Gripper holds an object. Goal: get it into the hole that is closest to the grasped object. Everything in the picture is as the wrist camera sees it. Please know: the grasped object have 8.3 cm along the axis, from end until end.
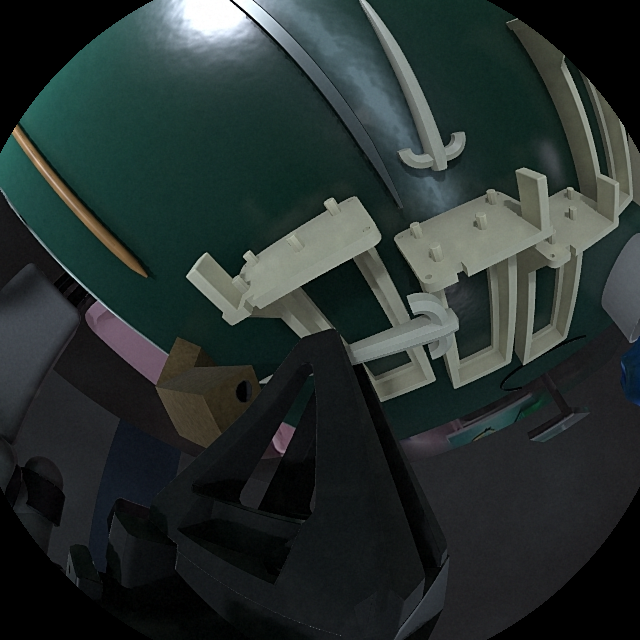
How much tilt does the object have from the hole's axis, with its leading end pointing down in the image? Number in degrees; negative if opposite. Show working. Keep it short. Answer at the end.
Leading end at x=259, y=382
50 mm back along its center line: x=367, y=349
If it were straight, that would be at x=366, y=380
The difference has a component of 31.9 px up in the image
At about 2.94 px/mm, that's 31.9 / 2.94 = 10.9 mm
Its tail end leans asin(10.9 / 50) = 13° that way, so its leading end points down in the image
Answer: 13

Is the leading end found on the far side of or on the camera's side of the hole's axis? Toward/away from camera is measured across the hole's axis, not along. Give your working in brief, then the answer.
Leading end at x=259, y=382, hole at x=244, y=391
Gap along the axis ≈ 3.4 mm
Pushed straight in, it lands at x=255, y=382
Its miss has a component of 10.5 px away from the camera
Scale that way ≈ 1.73 px/mm
Offset = 10.5 / 1.73 = 6.1 mm
Answer: Far side

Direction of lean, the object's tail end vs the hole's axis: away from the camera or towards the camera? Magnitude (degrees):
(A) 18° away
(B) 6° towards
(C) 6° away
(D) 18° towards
C

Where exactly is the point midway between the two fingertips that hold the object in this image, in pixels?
x=332, y=348
